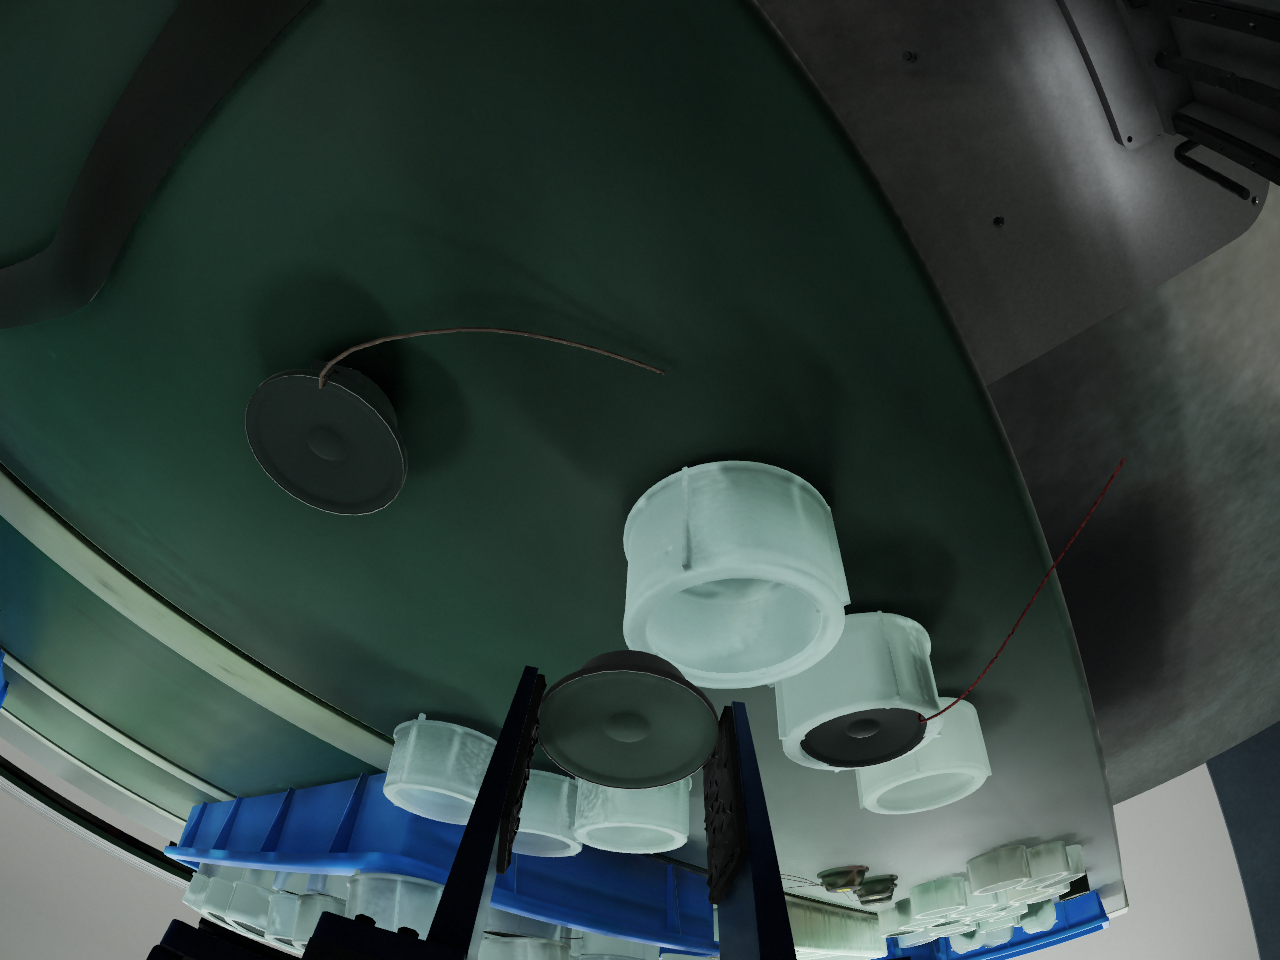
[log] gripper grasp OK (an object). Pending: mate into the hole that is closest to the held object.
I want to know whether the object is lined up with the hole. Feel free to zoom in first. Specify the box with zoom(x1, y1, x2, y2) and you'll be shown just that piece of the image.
zoom(450, 350, 1060, 960)
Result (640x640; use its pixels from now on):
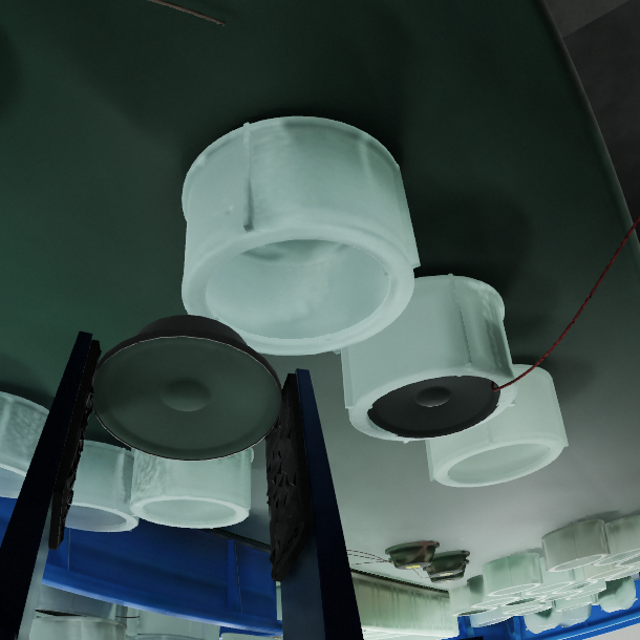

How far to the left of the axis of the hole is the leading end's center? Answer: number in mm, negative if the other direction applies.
30.0

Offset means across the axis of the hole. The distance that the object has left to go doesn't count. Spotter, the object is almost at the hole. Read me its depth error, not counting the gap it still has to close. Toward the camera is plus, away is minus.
-19.8 mm

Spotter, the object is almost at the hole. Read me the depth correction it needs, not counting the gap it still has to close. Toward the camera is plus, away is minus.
+19.8 mm

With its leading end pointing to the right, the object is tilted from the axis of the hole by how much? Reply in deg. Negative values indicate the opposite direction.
-1

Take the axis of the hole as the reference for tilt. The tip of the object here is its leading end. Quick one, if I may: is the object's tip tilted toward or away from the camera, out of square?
Away

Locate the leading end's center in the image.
[189, 354]

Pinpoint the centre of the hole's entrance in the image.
[298, 299]

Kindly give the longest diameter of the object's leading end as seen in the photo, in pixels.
116 px

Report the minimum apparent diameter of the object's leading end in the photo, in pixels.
81 px

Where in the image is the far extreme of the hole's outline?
[292, 346]

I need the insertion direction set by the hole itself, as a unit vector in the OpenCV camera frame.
[0.05, -0.67, 0.74]

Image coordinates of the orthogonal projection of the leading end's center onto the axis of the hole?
[299, 318]

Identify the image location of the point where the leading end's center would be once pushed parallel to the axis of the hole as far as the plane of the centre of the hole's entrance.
[190, 336]

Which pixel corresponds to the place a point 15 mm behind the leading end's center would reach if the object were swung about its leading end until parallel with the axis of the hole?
[186, 401]
